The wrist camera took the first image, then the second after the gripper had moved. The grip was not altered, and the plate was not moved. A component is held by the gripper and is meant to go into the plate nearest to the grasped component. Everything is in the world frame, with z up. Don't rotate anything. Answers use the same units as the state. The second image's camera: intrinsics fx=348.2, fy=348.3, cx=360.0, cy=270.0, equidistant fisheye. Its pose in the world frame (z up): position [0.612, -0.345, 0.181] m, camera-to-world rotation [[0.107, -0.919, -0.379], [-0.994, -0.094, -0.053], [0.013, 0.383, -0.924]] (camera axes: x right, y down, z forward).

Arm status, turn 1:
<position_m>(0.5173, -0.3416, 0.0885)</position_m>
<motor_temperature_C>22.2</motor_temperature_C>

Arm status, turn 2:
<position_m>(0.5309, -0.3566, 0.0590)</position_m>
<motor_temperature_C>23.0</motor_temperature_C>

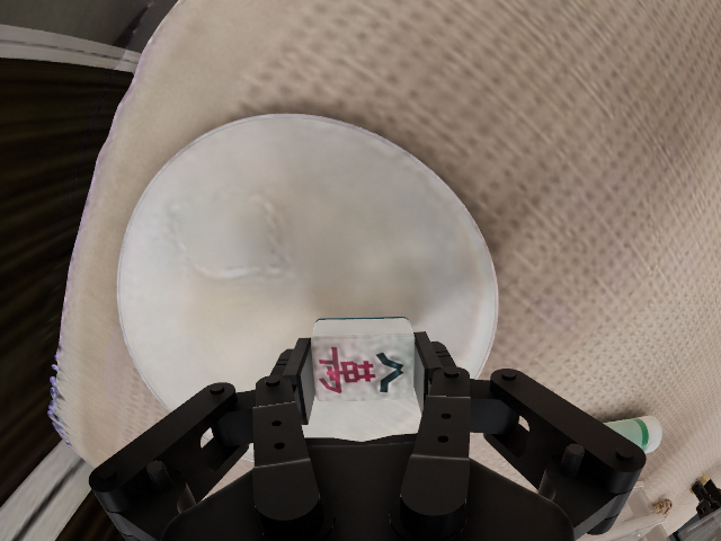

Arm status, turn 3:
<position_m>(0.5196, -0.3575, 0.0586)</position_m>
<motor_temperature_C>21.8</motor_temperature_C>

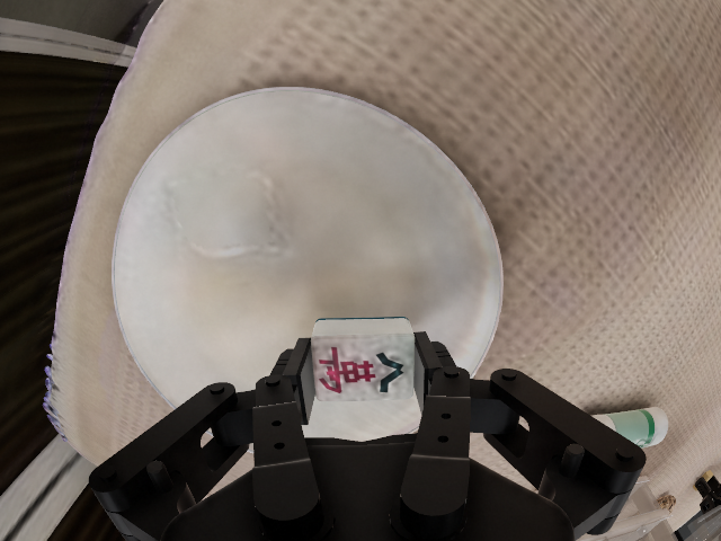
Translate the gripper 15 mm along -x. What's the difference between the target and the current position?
(-0.0150, 0.0000, 0.0000)
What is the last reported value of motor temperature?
21.8 C
